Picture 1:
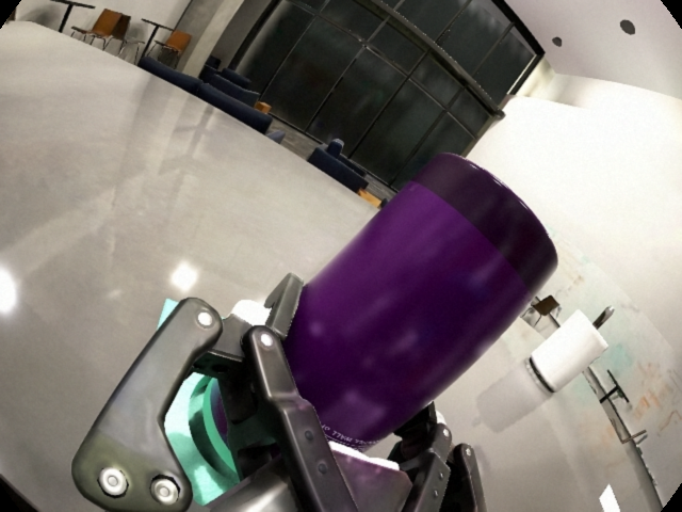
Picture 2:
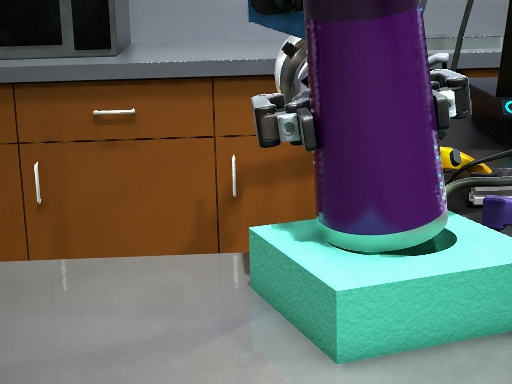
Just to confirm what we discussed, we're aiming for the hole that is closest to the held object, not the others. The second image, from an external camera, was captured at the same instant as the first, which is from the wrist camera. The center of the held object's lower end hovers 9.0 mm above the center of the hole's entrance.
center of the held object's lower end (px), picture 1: (269, 424)
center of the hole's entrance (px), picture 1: (257, 421)
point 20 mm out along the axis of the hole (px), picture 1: (270, 410)
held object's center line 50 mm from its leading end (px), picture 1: (325, 380)
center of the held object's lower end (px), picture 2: (382, 222)
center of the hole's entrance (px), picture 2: (390, 236)
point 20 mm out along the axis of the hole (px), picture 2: (390, 206)
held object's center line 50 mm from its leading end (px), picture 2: (375, 150)
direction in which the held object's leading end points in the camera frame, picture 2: [0.14, 0.91, 0.39]
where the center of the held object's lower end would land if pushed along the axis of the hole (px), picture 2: (382, 235)
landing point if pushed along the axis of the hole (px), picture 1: (264, 428)
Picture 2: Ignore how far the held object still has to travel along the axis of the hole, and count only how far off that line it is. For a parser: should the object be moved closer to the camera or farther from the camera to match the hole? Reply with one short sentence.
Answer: It should be moved closer to the camera.
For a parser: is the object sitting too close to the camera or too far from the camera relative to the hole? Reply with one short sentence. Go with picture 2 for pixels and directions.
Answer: It is too far from the camera.
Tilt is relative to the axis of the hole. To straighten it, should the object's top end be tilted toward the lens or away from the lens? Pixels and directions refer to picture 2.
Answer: Away from the lens, 10 degrees.
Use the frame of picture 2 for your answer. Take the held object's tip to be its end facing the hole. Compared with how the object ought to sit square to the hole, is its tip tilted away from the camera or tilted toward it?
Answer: Away from the camera
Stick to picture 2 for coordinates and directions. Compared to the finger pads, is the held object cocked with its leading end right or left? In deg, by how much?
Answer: 0°
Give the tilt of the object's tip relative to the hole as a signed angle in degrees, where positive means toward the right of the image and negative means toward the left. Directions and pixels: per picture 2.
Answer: +5°
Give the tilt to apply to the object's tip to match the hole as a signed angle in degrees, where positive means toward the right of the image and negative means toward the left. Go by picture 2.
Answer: -5°
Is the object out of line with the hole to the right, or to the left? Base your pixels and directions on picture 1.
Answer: right
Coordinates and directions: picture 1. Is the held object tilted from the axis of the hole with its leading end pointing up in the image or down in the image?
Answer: down
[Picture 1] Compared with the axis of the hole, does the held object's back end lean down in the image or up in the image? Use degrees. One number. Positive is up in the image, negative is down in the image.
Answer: 9
